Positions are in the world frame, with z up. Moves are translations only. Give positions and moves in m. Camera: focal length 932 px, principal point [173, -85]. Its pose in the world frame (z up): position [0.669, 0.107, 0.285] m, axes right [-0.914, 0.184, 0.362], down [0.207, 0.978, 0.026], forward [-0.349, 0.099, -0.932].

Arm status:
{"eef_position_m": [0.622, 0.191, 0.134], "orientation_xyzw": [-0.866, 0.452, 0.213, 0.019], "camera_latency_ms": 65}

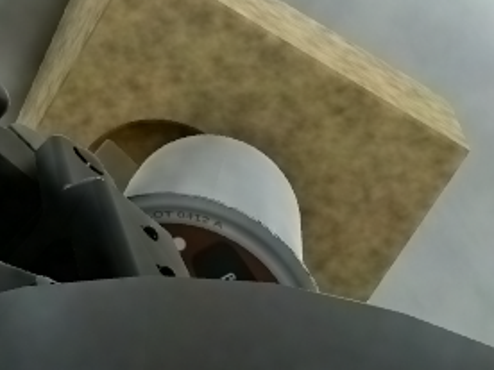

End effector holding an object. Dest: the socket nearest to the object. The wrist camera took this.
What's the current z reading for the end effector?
0.134
